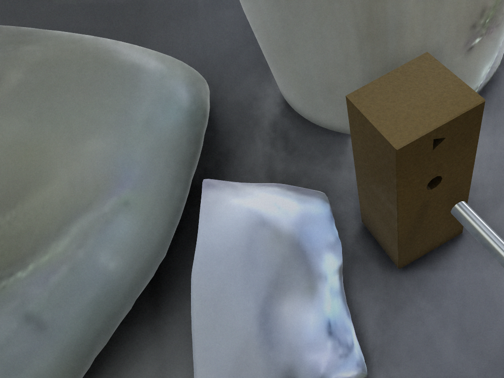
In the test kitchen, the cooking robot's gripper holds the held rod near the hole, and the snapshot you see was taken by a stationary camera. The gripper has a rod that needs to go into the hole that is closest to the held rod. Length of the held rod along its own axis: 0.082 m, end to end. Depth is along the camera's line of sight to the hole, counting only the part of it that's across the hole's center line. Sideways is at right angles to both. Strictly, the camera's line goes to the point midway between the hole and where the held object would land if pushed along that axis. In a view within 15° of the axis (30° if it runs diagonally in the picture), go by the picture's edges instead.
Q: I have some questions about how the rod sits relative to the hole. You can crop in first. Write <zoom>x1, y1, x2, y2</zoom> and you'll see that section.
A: <zoom>364, 130, 504, 270</zoom>
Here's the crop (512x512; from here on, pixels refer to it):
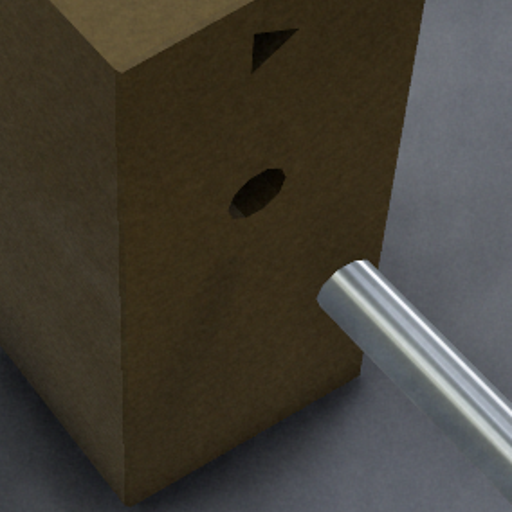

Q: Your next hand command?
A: It's lined up and straight, so push it straight in.
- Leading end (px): (343, 283)
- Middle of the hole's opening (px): (257, 193)
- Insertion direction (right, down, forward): [-0.43, -0.68, 0.60]
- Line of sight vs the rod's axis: 66.6°
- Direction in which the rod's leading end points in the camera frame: [-0.43, -0.66, 0.62]
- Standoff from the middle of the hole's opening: 11.9 mm
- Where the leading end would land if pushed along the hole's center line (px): (259, 194)
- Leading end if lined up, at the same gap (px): (341, 282)
